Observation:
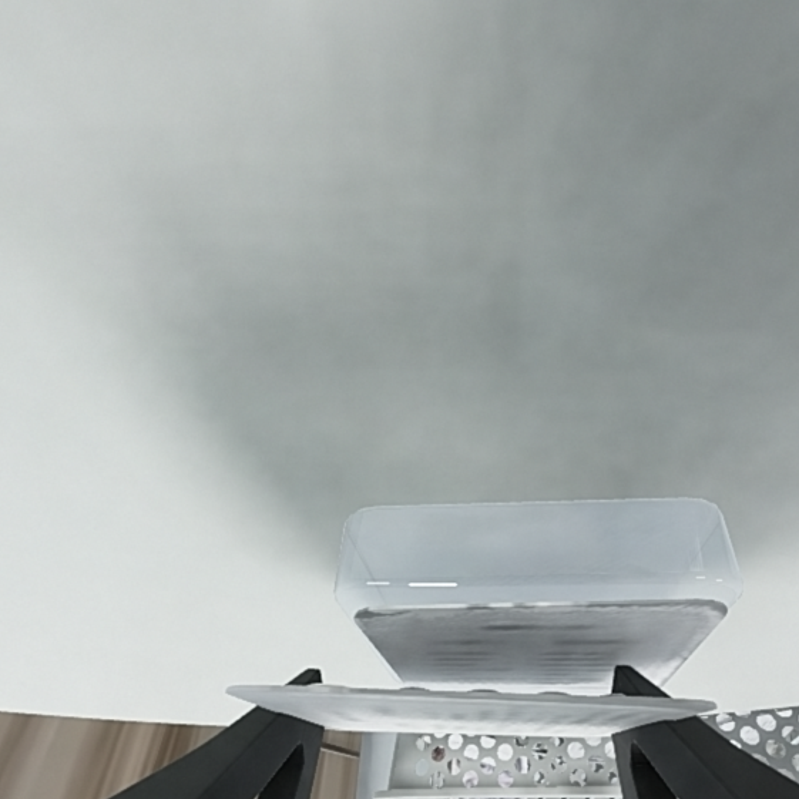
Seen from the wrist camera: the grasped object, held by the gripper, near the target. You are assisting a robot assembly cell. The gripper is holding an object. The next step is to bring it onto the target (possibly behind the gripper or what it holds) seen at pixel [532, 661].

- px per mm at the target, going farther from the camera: 1.3
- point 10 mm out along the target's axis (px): (534, 709)
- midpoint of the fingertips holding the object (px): (465, 689)

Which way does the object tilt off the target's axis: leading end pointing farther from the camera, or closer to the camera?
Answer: closer

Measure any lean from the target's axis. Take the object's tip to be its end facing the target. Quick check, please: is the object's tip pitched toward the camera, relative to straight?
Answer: Yes
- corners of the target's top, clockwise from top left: (342, 609), (743, 600), (655, 695), (412, 695)
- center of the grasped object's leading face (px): (464, 702)

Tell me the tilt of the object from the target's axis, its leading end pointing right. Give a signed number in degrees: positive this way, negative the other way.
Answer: 0.7

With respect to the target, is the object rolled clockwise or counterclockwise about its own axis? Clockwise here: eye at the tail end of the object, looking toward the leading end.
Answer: clockwise

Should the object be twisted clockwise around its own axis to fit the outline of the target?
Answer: no
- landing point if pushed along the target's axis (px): (465, 638)

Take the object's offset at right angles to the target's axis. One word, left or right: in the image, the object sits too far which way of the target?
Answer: left

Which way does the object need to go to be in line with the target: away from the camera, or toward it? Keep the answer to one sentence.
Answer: It needs to go away from the camera.

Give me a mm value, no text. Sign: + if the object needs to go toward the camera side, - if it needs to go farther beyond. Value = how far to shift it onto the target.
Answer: -15.5
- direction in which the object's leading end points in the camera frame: [0.03, -0.89, 0.46]
